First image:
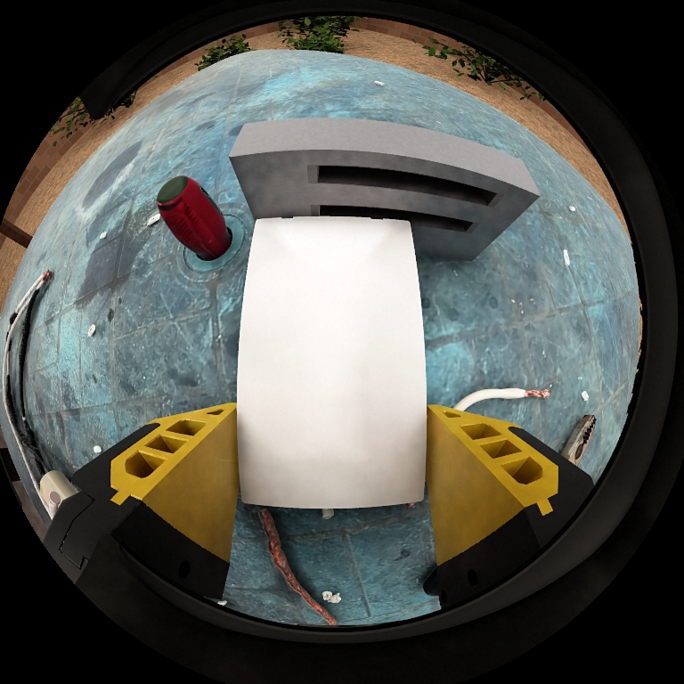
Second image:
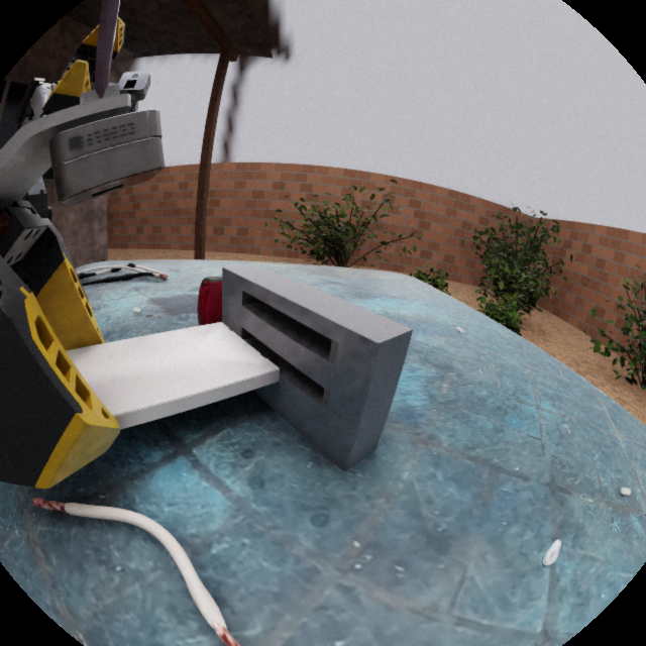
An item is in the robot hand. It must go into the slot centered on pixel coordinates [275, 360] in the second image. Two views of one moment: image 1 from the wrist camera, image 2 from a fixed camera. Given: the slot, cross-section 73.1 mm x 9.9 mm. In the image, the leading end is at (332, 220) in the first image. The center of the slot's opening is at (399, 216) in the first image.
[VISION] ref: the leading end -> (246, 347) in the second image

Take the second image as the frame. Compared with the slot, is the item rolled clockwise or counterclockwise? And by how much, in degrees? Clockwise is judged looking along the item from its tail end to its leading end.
1° counterclockwise
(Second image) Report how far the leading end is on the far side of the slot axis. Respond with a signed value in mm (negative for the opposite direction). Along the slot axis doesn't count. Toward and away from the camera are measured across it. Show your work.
The second image: leading end at (246, 347), slot at (275, 360)
The first image: leading end at (332, 220), slot at (399, 216)
Let g be the gap along the axis, d the offset away from the second image's camera, and s the offset downward in the second image
s ≈ -11.7 mm
In the second image it looks 14.2 mm out along the axis: 0.86 g + 0.5 d + 0.02 s = 14.2
In the first image it looks -30.8 mm across the axis (right is positive): -0.97 d + 0.25 s = -30.8
Solving: g = 0.1 mm, d = 28.7 mm
Answer: +28.7
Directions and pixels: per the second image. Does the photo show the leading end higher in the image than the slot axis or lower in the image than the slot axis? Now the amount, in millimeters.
11.7 mm higher
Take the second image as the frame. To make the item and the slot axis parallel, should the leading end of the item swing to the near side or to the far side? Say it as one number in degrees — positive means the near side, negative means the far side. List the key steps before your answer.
If it were straight, the item would be seen about 65° from end-on
It's seen about 63° from end-on
Its tail end leans 65 - 63 = 2° to the near side, so its leading end points to the far side
Answer: +2
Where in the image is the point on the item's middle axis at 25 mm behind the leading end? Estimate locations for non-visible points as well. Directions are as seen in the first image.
(332, 265)
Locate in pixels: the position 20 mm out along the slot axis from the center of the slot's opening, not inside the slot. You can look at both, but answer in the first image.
(404, 253)
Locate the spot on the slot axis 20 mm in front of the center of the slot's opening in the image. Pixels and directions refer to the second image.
(241, 371)
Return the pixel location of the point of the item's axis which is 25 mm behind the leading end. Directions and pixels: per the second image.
(208, 355)
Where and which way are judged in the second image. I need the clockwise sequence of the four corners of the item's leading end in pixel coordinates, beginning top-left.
(221, 321), (281, 367), (280, 380), (221, 331)
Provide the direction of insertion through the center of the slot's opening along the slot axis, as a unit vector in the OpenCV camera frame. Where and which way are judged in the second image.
[0.72, -0.17, 0.67]
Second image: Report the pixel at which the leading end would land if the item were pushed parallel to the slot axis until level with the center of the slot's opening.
(246, 347)
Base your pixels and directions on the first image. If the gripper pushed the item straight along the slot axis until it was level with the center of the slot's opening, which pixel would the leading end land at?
(332, 220)
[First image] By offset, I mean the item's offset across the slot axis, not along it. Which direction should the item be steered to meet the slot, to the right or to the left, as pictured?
It should be steered to the right.
